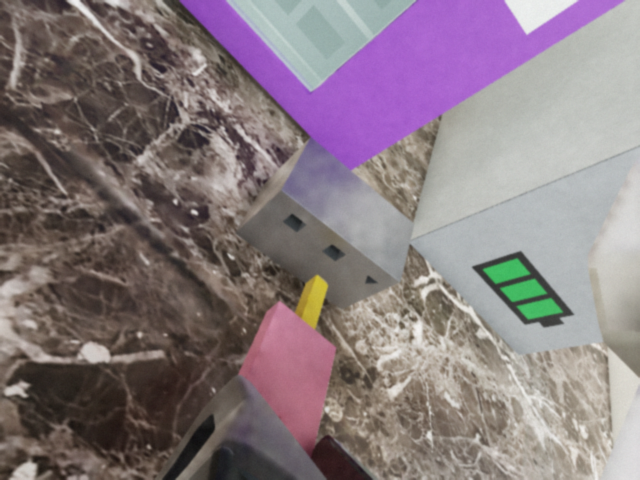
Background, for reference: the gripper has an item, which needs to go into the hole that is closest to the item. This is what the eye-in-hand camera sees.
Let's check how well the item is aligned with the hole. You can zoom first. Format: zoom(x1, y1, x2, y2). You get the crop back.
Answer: zoom(220, 210, 370, 360)
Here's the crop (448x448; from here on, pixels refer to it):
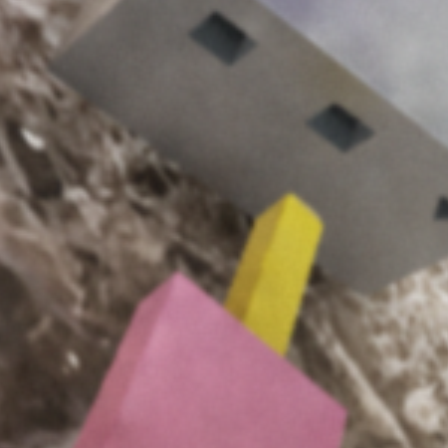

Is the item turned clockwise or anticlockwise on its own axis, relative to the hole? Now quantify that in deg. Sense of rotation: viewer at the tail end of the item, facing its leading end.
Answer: Clockwise, 0.8 degrees

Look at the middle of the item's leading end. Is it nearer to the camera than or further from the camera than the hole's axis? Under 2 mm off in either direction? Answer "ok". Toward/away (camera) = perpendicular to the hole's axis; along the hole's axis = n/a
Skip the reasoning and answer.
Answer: Further

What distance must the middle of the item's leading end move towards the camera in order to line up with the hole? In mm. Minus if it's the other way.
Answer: +5.3

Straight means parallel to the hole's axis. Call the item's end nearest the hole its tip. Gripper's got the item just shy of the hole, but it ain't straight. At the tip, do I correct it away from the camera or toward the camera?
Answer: Toward
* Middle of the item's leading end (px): [293, 211]
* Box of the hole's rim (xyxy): [303, 102, 376, 153]
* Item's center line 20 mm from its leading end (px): [263, 299]
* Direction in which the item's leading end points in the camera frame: [0.19, -0.50, 0.85]
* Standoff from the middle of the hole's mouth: 12.9 mm
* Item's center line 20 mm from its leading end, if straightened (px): [246, 327]
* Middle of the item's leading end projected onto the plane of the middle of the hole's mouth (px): [319, 144]
